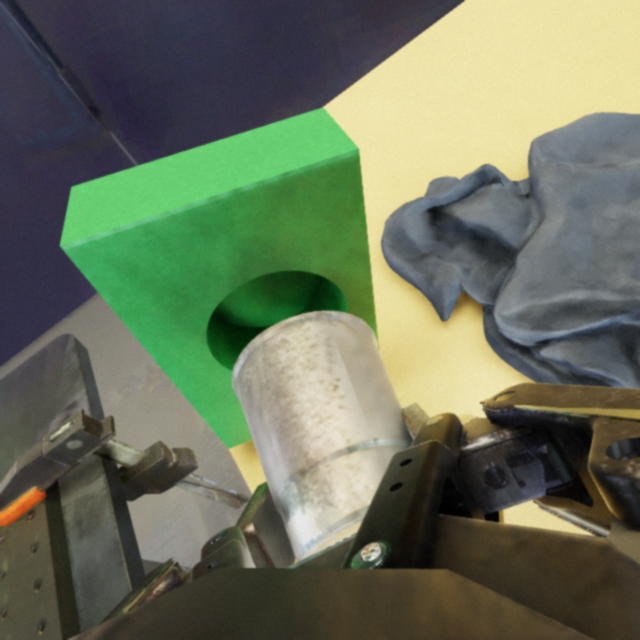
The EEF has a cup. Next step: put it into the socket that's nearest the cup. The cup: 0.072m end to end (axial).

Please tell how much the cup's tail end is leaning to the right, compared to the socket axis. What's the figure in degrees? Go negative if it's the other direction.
1
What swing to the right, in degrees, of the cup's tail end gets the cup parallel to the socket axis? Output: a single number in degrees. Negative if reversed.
-1
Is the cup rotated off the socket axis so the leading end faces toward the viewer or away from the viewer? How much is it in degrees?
Away, 1°
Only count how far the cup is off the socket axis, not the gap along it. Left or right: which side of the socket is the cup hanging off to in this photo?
right
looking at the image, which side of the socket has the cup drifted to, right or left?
right
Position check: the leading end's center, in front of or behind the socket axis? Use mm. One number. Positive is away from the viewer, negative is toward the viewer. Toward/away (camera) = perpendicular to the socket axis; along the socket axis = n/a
2
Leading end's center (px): x=307, y=367
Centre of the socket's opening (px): x=280, y=329
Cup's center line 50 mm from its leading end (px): x=348, y=474
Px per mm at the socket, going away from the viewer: 1.4
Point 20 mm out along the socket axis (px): x=291, y=362
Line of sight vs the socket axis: 48°
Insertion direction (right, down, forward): [-0.30, -0.69, 0.66]
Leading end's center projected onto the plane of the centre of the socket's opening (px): x=292, y=328
